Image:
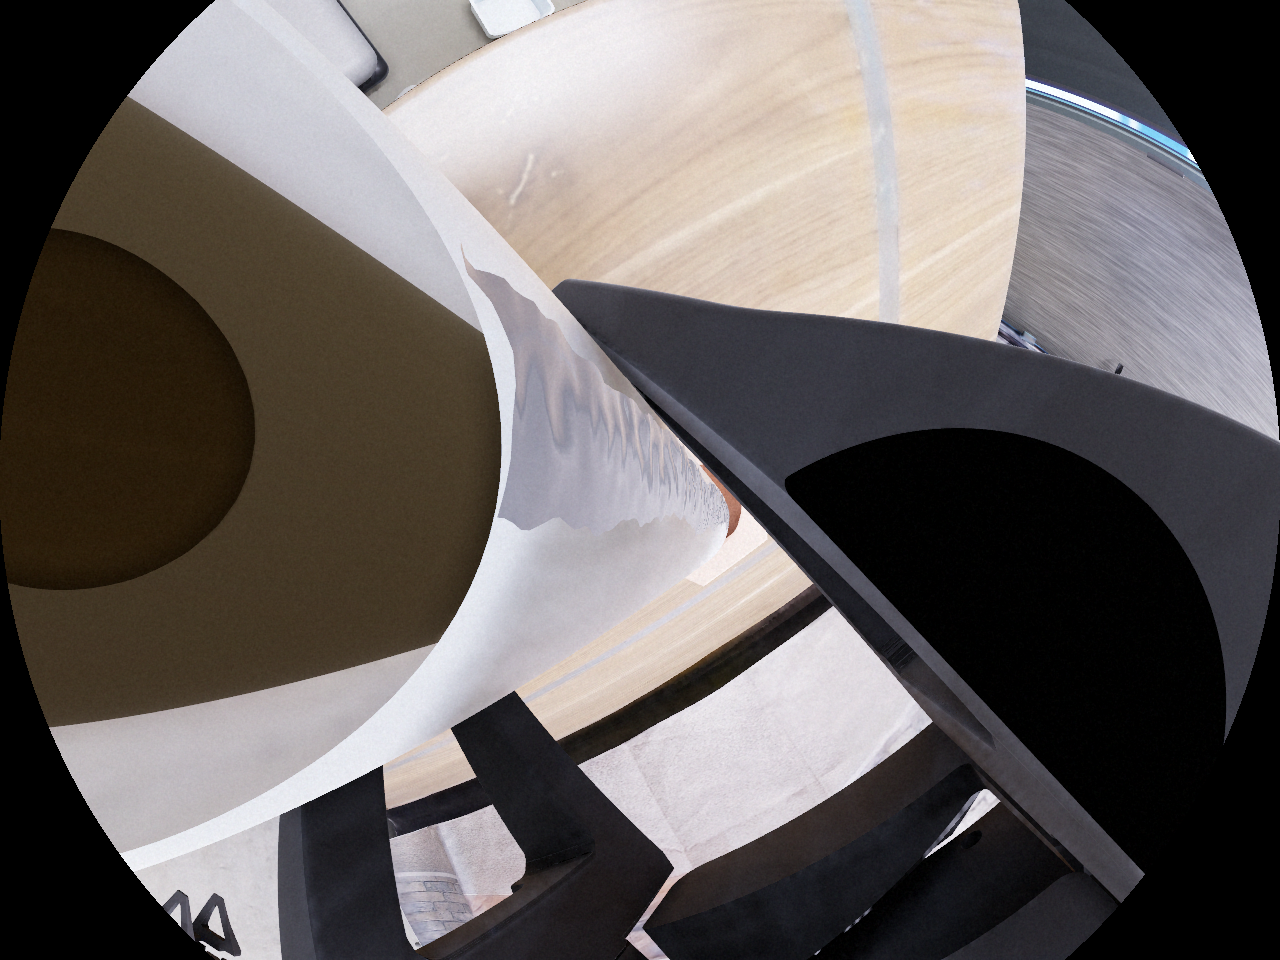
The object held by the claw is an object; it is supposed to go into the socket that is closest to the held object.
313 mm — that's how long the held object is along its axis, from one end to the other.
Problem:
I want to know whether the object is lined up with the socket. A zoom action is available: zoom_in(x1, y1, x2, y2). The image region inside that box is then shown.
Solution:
zoom_in(400, 360, 830, 790)
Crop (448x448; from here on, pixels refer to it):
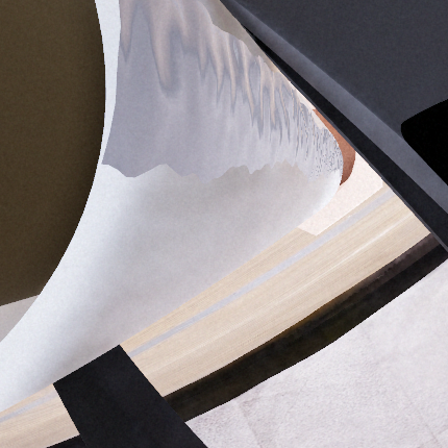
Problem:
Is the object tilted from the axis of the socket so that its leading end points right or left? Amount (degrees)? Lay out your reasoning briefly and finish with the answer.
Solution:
Leading end at (288, 166)
50 mm back along its center line: (261, 163)
If it were straight, that would be at (256, 180)
The difference has a component of 4.9 px right
At about 3.05 px/mm, that's 4.9 / 3.05 = 1.6 mm
Its rear end leans asin(1.6 / 50) = 2° that way, so its leading end points left
Answer: left, 2°
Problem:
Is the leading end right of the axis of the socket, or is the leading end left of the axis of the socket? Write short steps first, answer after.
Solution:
Leading end at (288, 166), socket at (305, 154)
Gap along the axis ≈ 28.2 mm
Pushed straight in, it lands at (299, 161)
Its miss has a component of 5.7 px left
Scale that way ≈ 2.04 px/mm
Offset = 5.7 / 2.04 = 2.8 mm
Answer: left
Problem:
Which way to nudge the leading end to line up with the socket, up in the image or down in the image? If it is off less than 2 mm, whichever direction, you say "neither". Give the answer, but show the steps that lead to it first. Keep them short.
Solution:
Leading end at (288, 166), socket at (305, 154)
Gap along the axis ≈ 28.2 mm
Pushed straight in, it lands at (299, 161)
Its miss has a component of 7.2 px down in the image
Scale that way ≈ 2.07 px/mm
Offset = 7.2 / 2.07 = 3.5 mm
Answer: up
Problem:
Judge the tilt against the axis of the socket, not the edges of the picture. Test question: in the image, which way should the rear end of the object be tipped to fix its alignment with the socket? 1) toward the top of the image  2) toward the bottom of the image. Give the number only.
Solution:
2
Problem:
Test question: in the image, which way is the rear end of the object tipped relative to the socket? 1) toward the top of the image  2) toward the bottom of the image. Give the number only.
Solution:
1
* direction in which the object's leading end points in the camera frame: [0.25, 0.11, 0.96]
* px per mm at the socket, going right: 2.0
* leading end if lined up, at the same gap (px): (294, 158)
